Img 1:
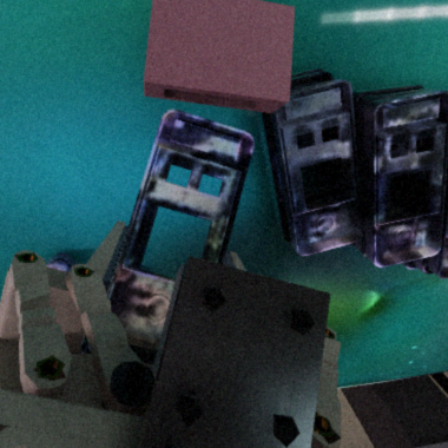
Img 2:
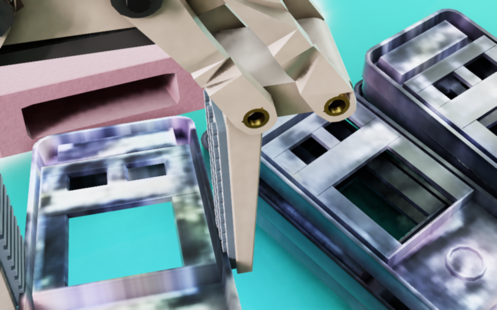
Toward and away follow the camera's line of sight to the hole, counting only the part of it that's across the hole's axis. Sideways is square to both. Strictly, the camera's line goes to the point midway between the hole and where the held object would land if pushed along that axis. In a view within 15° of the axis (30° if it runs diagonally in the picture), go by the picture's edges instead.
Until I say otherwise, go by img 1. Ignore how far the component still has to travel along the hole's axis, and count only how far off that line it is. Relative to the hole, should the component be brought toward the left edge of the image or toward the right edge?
It should be brought toward the right edge.
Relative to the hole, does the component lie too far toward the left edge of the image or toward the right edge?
It lies too far toward the left edge.
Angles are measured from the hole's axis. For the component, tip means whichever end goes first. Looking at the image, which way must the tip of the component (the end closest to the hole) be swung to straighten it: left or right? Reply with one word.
left
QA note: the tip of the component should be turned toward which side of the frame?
Left
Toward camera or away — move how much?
9 mm toward the camera.
